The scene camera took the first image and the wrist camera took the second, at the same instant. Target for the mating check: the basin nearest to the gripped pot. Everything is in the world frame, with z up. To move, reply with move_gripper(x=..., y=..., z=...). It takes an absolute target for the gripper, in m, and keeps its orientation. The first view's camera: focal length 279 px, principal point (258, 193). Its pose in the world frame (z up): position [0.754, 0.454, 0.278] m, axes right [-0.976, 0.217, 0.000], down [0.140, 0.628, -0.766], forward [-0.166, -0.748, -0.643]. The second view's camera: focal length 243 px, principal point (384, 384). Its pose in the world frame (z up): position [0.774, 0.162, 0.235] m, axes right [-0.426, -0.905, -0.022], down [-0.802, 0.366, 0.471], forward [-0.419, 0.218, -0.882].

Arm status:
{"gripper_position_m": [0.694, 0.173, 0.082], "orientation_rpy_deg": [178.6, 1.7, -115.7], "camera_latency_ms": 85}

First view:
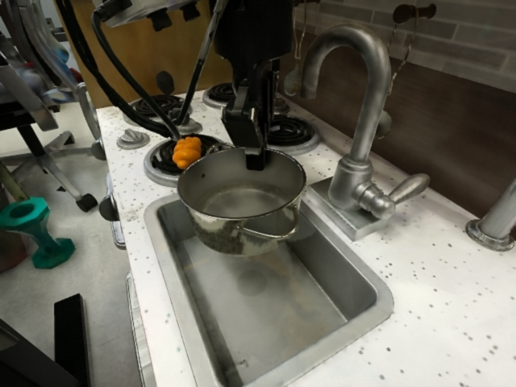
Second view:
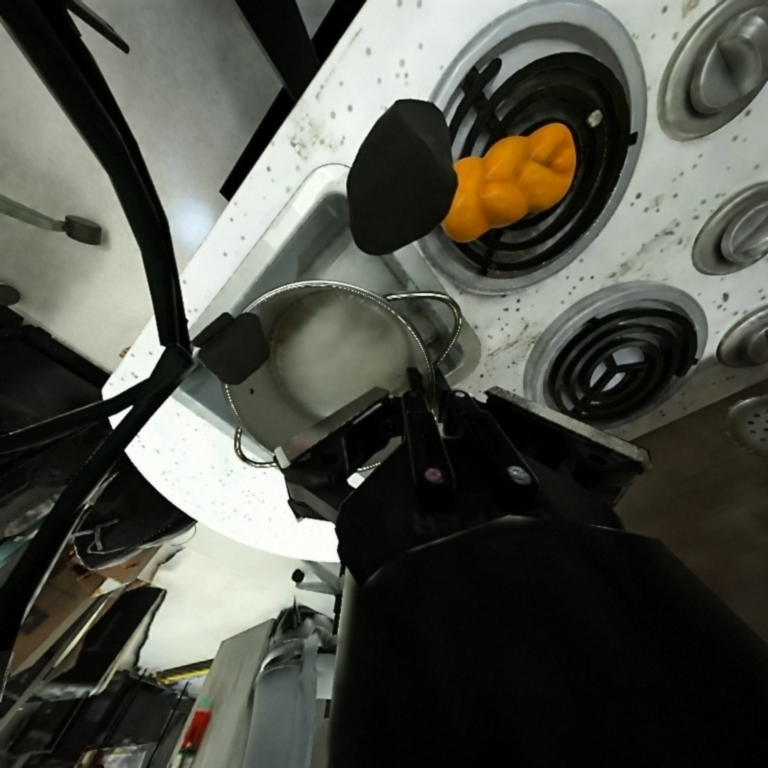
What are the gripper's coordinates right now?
[0.694, 0.173, 0.082]
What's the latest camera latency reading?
85 ms
